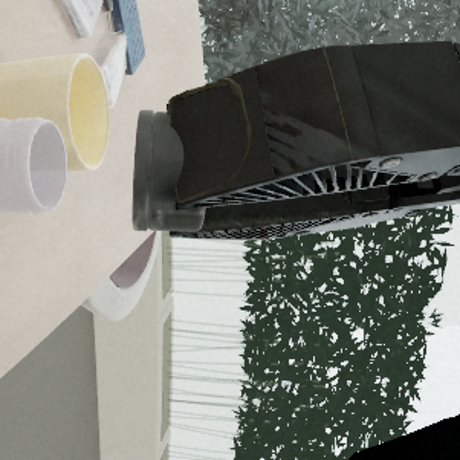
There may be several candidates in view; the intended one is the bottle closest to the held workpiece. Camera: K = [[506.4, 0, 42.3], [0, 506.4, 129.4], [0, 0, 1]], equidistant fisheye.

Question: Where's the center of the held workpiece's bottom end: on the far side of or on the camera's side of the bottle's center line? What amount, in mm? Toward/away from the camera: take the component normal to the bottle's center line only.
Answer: 5.6 mm to the far side
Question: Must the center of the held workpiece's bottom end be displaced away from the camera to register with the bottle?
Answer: no
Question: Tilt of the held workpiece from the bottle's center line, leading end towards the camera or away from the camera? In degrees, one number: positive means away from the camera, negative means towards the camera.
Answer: -13.0
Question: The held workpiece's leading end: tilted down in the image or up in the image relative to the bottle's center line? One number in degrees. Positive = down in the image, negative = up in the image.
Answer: -3.8
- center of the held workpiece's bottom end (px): (136, 170)
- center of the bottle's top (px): (48, 165)
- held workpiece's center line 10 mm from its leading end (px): (176, 172)
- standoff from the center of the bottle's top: 22.1 mm
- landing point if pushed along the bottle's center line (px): (58, 170)
